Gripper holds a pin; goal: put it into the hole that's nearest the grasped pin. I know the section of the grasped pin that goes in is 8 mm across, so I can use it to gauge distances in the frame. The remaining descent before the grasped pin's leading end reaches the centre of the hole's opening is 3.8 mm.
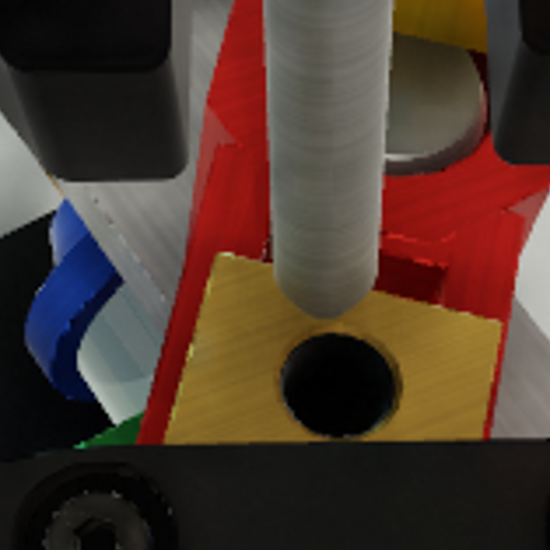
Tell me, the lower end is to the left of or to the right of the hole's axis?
Left

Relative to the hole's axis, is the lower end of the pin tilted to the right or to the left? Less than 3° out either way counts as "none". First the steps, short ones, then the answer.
Lower end at (325, 292)
30 mm back along its center line: (327, 66)
If it were straight, that would be at (385, 72)
The difference has a component of 57.2 px to the left
At about 15.44 px/mm, that's 57.2 / 15.44 = 3.7 mm
Its rear end leans asin(3.7 / 30) = 7° that way, so its lower end points to the right
So: Right

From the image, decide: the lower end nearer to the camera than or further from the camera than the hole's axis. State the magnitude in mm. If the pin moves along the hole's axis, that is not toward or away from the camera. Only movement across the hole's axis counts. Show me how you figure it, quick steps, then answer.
Lower end at (325, 292), hole at (338, 383)
Gap along the axis ≈ 3.8 mm
Pushed straight in, it lands at (318, 314)
Its miss has a component of 60.5 px further from the camera
Scale that way ≈ 11.13 px/mm
Offset = 60.5 / 11.13 = 5.4 mm
So: 5.4 mm further
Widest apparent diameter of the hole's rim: 112 px
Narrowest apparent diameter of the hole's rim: 100 px
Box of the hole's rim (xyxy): [282, 333, 393, 435]
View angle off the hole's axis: 27°
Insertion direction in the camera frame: [-0.15, 0.49, 0.86]
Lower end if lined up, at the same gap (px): (345, 362)
